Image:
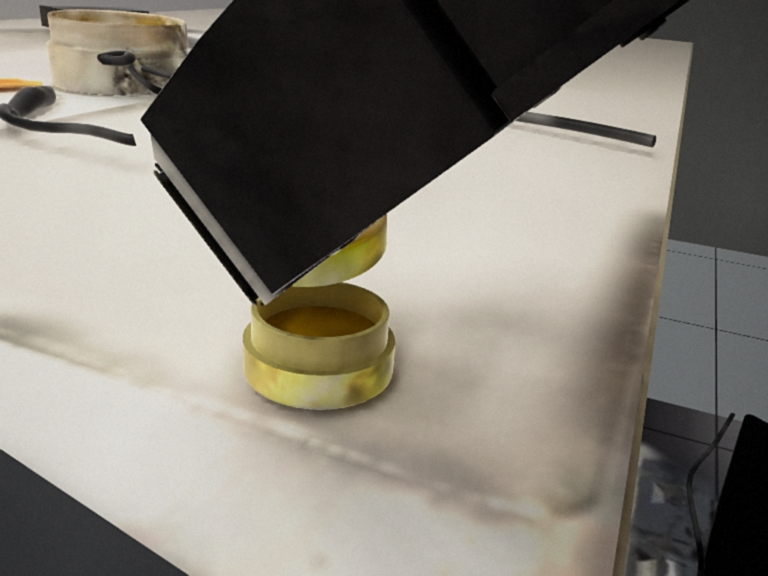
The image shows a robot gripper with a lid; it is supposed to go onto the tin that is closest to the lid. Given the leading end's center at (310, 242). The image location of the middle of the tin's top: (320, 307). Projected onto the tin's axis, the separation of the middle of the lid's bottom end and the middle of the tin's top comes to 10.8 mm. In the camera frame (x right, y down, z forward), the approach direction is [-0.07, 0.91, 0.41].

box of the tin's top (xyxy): [251, 279, 388, 339]
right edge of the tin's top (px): (389, 309)
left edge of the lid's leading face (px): (233, 244)
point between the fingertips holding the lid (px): (286, 200)
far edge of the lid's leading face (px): (311, 204)
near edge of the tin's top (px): (320, 340)
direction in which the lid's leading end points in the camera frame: [-0.01, 0.81, 0.59]
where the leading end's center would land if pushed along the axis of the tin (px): (309, 292)
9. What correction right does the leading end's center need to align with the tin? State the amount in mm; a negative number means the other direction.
2.4
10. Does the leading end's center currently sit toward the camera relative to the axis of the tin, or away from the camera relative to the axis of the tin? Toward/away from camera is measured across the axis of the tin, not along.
away
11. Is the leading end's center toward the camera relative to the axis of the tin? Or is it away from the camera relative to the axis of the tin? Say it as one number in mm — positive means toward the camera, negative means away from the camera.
-6.9
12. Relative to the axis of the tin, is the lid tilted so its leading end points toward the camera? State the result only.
no
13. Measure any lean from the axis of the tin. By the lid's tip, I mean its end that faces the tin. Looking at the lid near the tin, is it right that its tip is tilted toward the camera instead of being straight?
No
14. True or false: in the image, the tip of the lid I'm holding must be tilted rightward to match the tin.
False
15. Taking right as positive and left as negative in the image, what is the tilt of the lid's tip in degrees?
4°
